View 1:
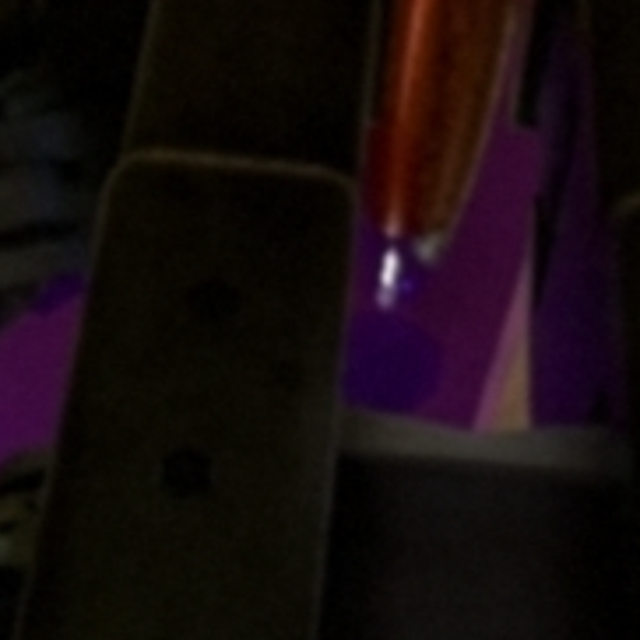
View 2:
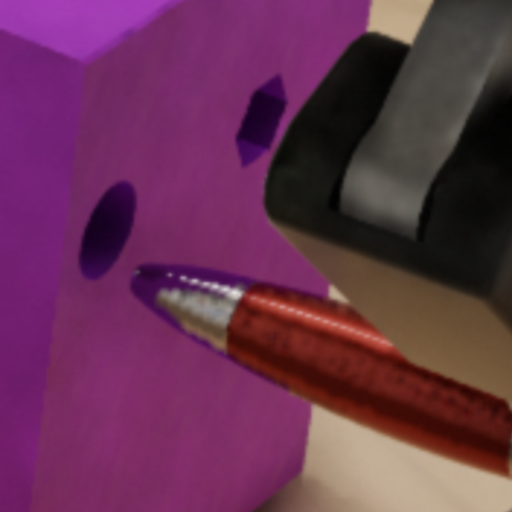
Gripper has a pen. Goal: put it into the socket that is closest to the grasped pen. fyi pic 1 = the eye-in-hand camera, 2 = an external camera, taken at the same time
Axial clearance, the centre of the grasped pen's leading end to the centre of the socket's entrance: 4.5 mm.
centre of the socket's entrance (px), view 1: (378, 363)
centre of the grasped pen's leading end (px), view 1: (393, 298)
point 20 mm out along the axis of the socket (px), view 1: (397, 228)
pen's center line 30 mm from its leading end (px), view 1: (425, 84)
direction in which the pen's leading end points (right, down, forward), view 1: [-0.06, 0.67, 0.74]
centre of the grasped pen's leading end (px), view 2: (136, 277)
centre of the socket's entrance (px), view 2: (107, 230)
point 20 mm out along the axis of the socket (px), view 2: (254, 290)
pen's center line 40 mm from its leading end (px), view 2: (432, 395)
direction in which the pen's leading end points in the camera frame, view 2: [-0.84, -0.33, 0.43]
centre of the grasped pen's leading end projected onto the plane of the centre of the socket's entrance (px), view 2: (104, 264)
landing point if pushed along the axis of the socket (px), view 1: (389, 327)
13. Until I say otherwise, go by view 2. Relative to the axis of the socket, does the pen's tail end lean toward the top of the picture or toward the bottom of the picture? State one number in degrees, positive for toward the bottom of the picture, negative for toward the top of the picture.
-1
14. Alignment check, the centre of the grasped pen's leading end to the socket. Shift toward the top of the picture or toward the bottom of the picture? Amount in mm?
up, 3.8 mm
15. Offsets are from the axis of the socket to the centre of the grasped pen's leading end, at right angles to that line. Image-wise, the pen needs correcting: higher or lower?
Higher
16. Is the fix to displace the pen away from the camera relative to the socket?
No
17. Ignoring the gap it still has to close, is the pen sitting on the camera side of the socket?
No
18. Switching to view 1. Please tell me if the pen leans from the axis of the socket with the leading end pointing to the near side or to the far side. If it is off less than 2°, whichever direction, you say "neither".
neither
